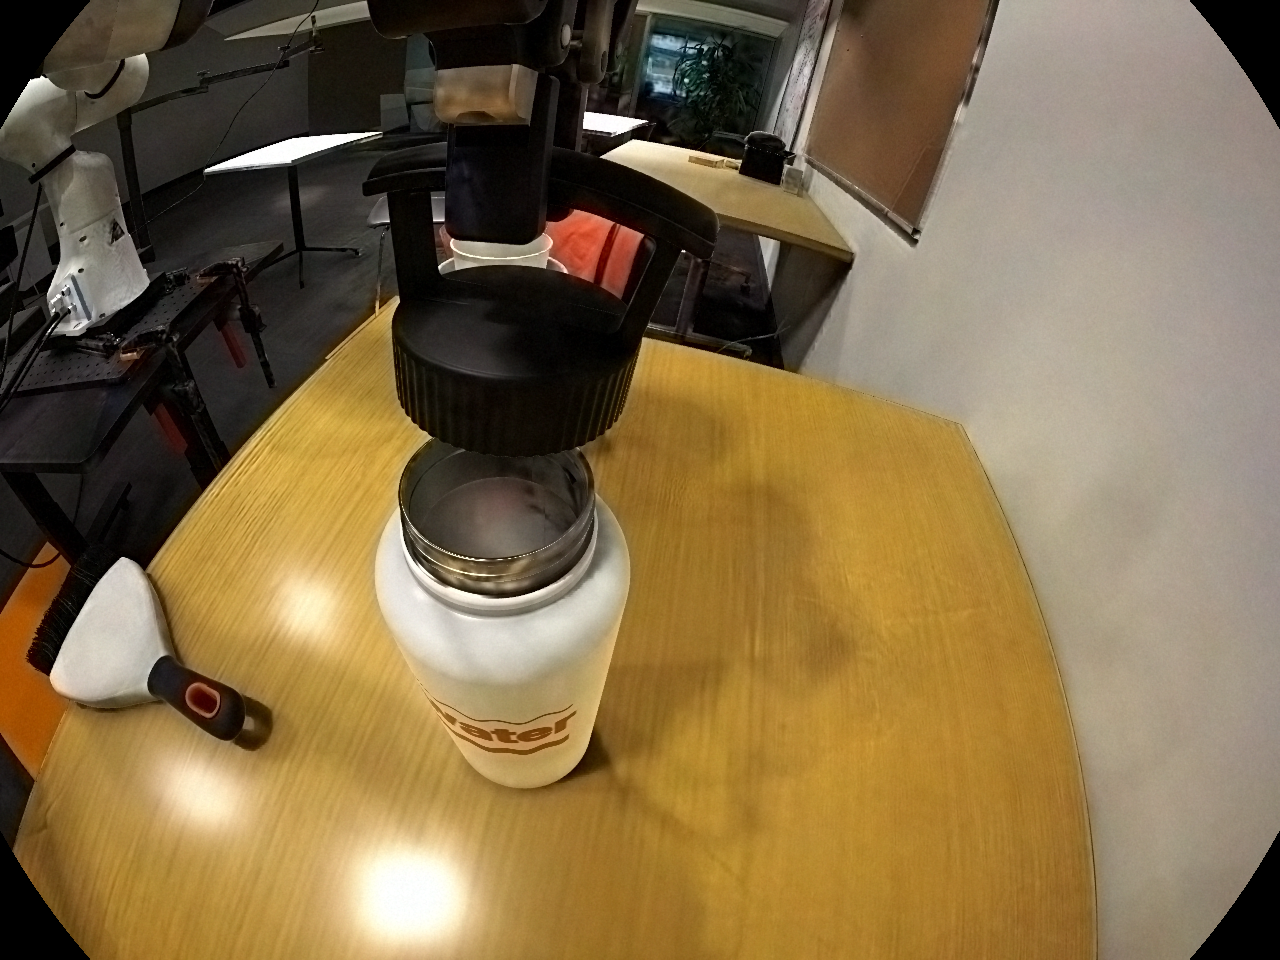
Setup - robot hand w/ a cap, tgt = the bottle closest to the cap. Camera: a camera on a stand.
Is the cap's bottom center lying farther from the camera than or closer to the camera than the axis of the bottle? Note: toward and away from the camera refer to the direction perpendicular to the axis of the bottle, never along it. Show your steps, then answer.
Bottom at (512, 380), bottle at (495, 479)
Gap along the axis ≈ 20.7 mm
Pushed straight on, it lands at (512, 433)
Its miss has a component of 44.9 px farther from the camera
Scale that way ≈ 2.23 px/mm
Offset = 44.9 / 2.23 = 20.1 mm
Answer: farther
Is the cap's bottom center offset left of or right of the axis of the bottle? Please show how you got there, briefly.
Bottom at (512, 380), bottle at (495, 479)
Gap along the axis ≈ 20.7 mm
Pushed straight on, it lands at (512, 433)
Its miss has a component of 19.5 px right
Scale that way ≈ 3.25 px/mm
Offset = 19.5 / 3.25 = 6.0 mm
Answer: right
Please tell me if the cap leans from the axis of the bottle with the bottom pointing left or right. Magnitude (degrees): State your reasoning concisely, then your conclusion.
Bottom at (512, 380)
30 mm back along its center line: (521, 287)
If it were straight, that would be at (513, 286)
The difference has a component of 7.8 px right
At about 3.82 px/mm, that's 7.8 / 3.82 = 2.0 mm
Its rear end leans asin(2.0 / 30) = 4° that way, so its bottom points left
Answer: 4° left
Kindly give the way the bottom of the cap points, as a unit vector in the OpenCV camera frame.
[-0.22, 0.69, 0.68]
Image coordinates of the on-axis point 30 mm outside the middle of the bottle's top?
(490, 395)
